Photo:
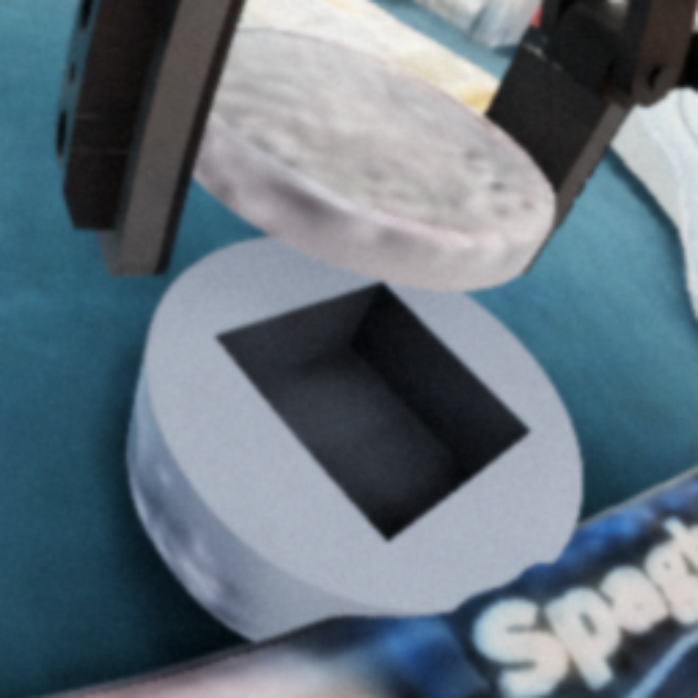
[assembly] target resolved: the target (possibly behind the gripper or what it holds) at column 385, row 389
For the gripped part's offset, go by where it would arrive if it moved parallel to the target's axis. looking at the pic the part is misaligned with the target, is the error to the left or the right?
to the left
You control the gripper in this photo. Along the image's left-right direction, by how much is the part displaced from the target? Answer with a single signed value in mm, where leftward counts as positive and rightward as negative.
+18.3 mm
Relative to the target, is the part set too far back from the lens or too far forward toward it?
Too far back from the lens, 28.8 mm.
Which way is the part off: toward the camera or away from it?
Away from the camera, 28.8 mm.
